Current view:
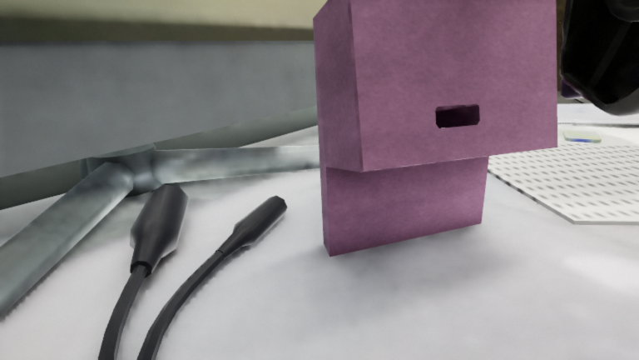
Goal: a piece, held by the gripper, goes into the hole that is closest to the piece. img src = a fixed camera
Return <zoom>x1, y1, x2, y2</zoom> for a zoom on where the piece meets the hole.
<zoom>359, 0, 639, 280</zoom>
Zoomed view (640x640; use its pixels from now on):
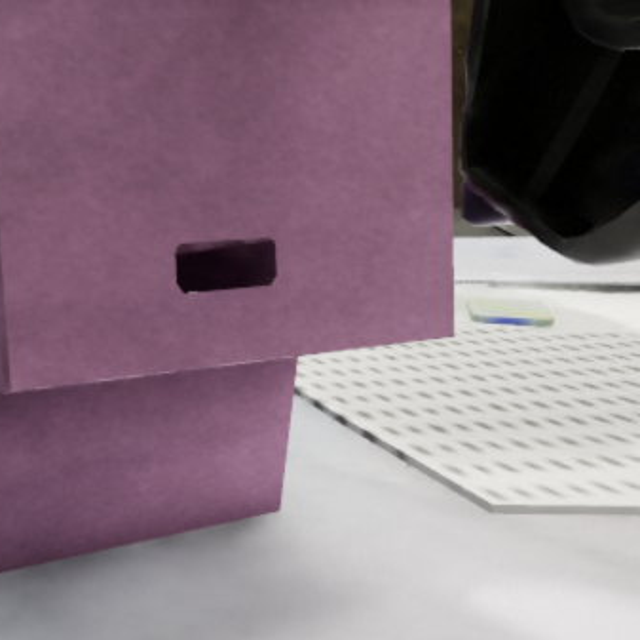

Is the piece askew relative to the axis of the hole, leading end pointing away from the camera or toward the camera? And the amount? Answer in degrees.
Away, 9°

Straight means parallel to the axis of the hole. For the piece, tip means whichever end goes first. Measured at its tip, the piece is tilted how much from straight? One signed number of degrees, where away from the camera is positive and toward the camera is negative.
+9°

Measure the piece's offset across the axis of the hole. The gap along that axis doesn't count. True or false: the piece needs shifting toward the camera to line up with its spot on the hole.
True

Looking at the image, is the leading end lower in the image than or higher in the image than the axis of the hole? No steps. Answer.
Higher

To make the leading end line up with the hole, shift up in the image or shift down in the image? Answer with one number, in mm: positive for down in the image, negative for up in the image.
2.2

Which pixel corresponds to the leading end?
[518, 199]

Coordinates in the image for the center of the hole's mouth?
[227, 264]

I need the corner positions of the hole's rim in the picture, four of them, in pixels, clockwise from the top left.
[174, 244], [275, 236], [277, 284], [177, 294]

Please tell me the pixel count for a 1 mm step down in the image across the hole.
8.4

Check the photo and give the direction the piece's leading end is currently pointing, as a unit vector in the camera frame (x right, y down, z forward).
[-0.14, -0.09, 0.99]

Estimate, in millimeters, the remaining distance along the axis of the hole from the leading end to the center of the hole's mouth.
34.1 mm

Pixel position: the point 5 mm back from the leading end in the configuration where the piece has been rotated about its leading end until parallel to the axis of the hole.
[587, 188]

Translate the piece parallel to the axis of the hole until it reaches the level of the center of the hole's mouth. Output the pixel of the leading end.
[231, 245]
